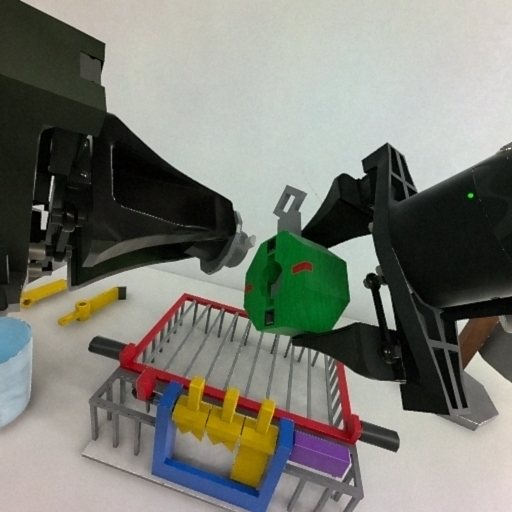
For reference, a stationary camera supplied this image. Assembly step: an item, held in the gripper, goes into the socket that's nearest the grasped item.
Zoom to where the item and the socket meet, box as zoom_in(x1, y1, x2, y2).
zoom_in(170, 200, 330, 360)
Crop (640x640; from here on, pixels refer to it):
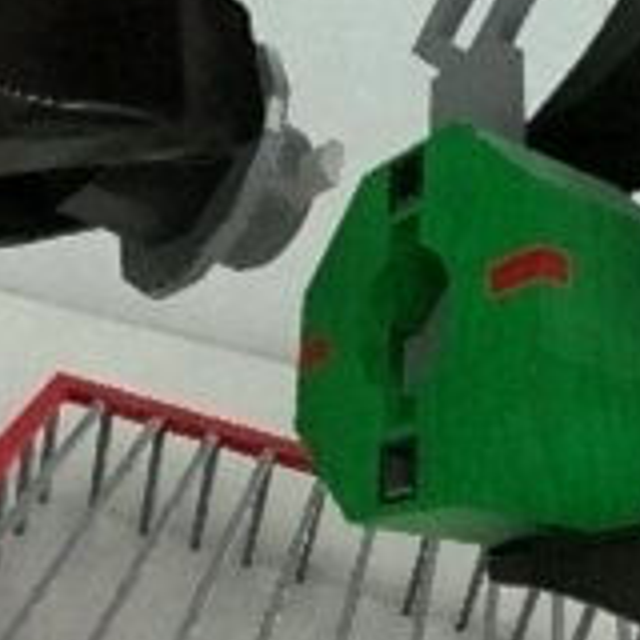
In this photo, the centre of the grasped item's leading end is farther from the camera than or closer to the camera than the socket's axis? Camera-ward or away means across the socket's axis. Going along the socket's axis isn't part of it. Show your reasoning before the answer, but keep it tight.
Leading end at (277, 205), socket at (402, 316)
Gap along the axis ≈ 30.1 mm
Pushed straight in, it lands at (428, 255)
Its miss has a component of 6.7 px closer to the camera
Scale that way ≈ 3.41 px/mm
Offset = 6.7 / 3.41 = 2.0 mm
Answer: Closer
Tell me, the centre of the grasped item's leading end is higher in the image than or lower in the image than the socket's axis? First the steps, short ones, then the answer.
Leading end at (277, 205), socket at (402, 316)
Gap along the axis ≈ 30.1 mm
Pushed straight in, it lands at (428, 255)
Its miss has a component of 65.8 px up in the image
Scale that way ≈ 5.9 px/mm
Offset = 65.8 / 5.9 = 11.2 mm
Answer: Higher
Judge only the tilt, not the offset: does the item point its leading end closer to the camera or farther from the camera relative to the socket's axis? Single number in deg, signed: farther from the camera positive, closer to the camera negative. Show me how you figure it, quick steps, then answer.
Leading end at (277, 205)
10 mm back along its center line: (223, 179)
If it were straight, that would be at (220, 186)
The difference has a component of 0.5 px closer to the camera
At about 2.7 px/mm, that's 0.5 / 2.7 = 0.2 mm
Its tail end leans asin(0.2 / 10) = 1° that way, so its leading end points farther from the camera
Answer: 1
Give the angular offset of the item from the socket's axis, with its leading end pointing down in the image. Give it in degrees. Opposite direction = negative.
7
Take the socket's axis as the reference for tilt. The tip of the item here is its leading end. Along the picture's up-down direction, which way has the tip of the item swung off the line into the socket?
Downward
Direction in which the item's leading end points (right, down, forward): [0.77, 0.38, 0.52]
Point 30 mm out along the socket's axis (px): (250, 272)
